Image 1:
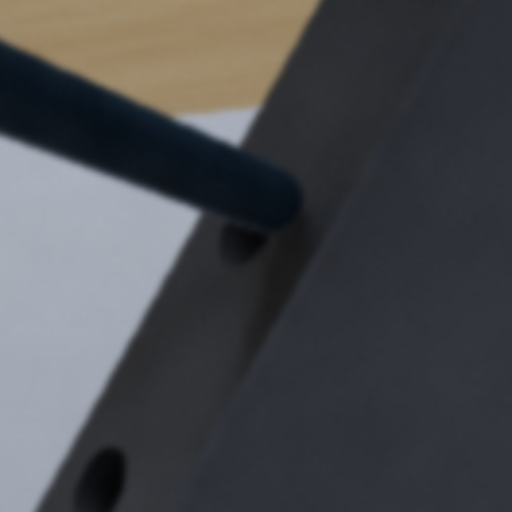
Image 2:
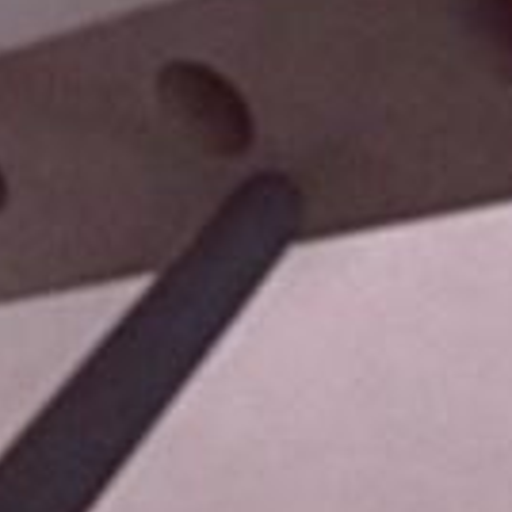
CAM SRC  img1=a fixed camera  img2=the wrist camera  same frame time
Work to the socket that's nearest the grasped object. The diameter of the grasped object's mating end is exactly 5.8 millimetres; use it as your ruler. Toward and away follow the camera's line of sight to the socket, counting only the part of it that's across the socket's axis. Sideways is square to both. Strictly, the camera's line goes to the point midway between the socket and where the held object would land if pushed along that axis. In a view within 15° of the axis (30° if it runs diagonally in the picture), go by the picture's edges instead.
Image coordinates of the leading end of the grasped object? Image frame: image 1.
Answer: (294, 210)
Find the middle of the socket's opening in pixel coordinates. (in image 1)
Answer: (248, 224)
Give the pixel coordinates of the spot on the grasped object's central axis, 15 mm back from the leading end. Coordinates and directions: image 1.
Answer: (114, 135)
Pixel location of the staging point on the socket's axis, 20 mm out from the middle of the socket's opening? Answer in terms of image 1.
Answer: (11, 105)
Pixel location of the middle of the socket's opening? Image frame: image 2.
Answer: (203, 109)
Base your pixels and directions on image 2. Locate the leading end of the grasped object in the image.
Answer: (286, 187)
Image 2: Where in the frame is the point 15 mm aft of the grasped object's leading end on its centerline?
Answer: (133, 374)
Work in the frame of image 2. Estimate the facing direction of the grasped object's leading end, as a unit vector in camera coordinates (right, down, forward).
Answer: [0.54, -0.65, 0.54]
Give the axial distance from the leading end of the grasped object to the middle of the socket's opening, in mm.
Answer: 1 mm
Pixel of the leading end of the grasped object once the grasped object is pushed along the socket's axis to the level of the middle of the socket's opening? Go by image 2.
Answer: (292, 180)
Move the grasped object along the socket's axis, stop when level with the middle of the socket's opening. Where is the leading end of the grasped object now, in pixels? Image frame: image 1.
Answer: (301, 213)
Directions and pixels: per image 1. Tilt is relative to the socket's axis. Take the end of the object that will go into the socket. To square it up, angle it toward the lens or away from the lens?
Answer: Toward the lens
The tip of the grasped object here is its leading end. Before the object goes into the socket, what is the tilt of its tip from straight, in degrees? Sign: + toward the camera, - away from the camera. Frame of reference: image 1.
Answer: -3°
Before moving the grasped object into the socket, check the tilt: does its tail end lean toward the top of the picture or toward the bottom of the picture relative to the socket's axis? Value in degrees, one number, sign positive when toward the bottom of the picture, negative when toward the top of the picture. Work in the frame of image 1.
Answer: 4
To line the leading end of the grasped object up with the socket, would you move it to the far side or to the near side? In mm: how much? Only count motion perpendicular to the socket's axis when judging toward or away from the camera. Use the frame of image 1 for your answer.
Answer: far side, 6 mm
